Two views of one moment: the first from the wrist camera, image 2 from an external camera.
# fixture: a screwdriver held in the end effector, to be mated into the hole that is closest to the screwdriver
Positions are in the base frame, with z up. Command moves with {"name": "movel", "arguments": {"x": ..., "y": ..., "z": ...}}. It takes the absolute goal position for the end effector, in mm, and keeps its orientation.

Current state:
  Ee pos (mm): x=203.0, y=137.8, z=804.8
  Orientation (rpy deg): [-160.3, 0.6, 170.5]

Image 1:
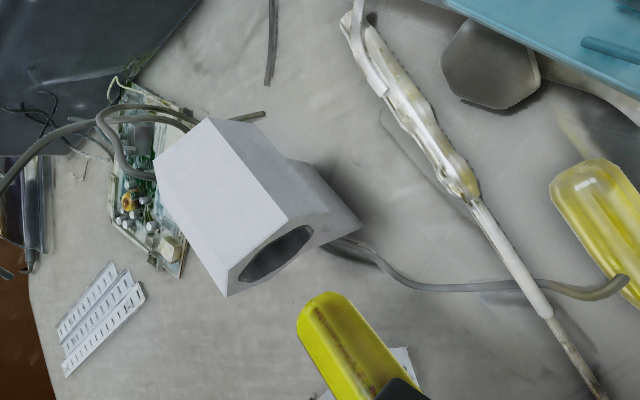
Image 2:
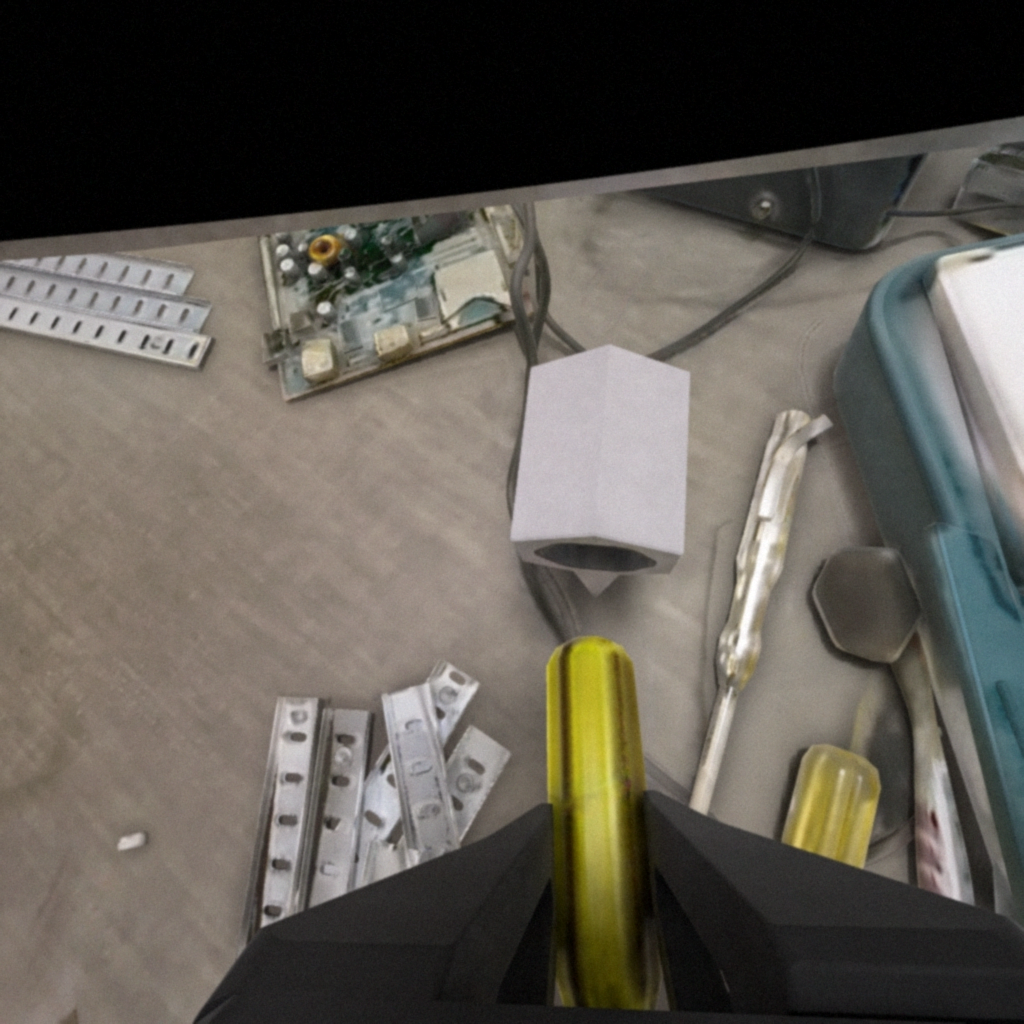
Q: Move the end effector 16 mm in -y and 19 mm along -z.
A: {"name": "movel", "arguments": {"x": 203.0, "y": 121.8, "z": 785.8}}
